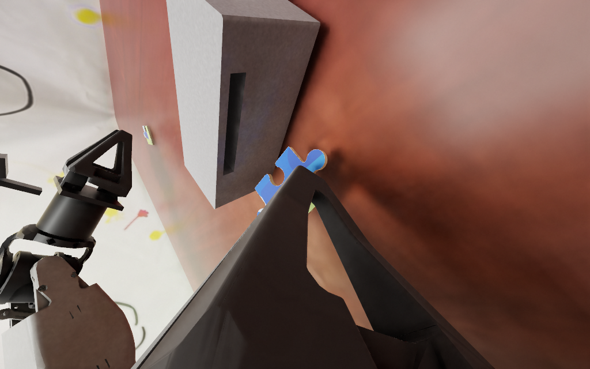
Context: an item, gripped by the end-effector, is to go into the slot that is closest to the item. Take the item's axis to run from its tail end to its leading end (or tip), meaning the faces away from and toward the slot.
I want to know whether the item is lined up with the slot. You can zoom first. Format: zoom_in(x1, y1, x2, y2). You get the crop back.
zoom_in(180, 10, 380, 210)
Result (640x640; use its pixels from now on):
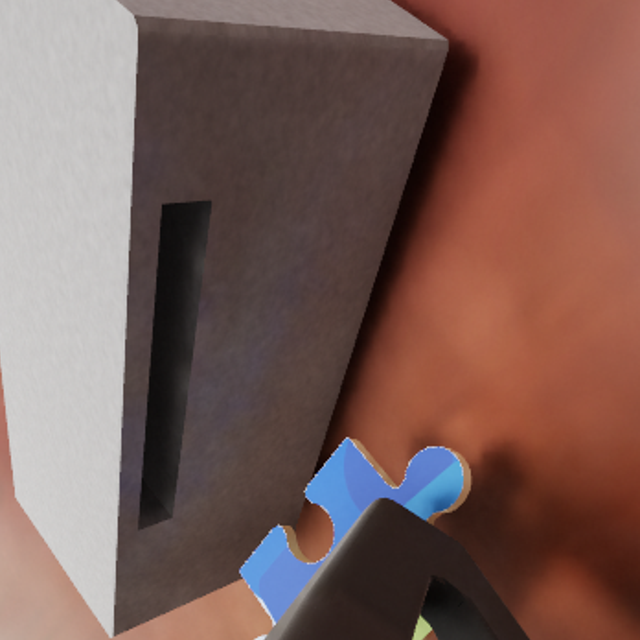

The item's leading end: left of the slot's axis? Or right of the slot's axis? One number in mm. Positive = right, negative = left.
3.3

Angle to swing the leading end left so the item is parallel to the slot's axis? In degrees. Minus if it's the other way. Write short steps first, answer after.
Leading end at (295, 507)
10 mm back along its center line: (331, 555)
If it were straight, that would be at (334, 552)
The difference has a component of 4.0 px left
At about 6.68 px/mm, that's 4.0 / 6.68 = 0.6 mm
Its tail end leans asin(0.6 / 10) = 3° that way, so its leading end points right
Final answer: 3

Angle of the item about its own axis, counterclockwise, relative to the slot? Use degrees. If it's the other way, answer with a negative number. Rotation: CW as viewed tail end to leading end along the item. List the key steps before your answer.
Across its leading end, its midline runs from (243, 570) to (352, 437)
Matched to the slot, that would run from (275, 563) to (318, 440)
So it's rolled about 27° clockwise
Final answer: -27

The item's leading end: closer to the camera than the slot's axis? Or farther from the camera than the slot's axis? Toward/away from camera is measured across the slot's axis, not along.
farther
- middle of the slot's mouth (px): (168, 395)
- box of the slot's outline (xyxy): [137, 199, 212, 530]
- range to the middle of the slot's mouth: 10.4 cm
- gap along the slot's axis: 14.2 mm
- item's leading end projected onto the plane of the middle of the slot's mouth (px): (243, 447)
